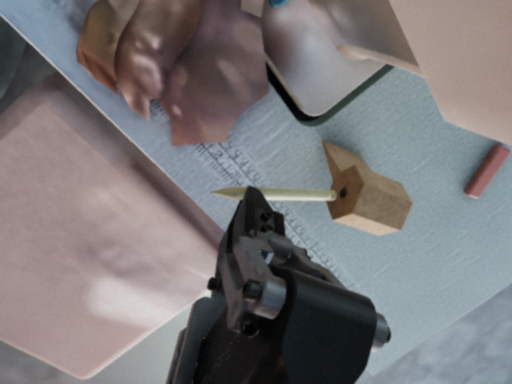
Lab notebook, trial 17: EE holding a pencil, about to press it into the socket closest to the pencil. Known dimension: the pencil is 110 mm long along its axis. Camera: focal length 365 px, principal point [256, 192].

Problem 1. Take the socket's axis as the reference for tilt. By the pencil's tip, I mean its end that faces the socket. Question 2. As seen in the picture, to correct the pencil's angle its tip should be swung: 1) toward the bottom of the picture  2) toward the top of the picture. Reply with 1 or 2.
1
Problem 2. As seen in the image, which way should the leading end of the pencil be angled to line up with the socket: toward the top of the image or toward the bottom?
bottom
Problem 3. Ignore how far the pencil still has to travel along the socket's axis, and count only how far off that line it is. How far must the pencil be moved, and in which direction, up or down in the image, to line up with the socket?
4.7 mm up
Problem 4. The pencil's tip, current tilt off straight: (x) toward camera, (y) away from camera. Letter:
y
